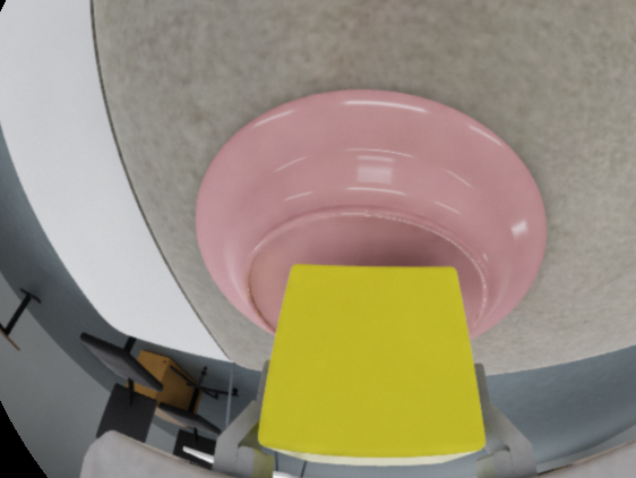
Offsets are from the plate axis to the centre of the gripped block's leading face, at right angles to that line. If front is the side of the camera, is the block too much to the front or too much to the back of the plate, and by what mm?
Too much to the front, 20.1 mm.
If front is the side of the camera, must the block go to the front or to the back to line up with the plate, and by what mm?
To the back, 20.1 mm.
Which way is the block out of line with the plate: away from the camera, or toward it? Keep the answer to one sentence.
It is out of line toward the camera.
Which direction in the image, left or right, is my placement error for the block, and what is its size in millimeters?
Right, 4.5 mm
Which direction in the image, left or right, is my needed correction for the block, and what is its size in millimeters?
Left, 4.5 mm
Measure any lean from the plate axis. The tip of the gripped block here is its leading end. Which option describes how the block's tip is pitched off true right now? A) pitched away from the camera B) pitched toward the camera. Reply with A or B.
B
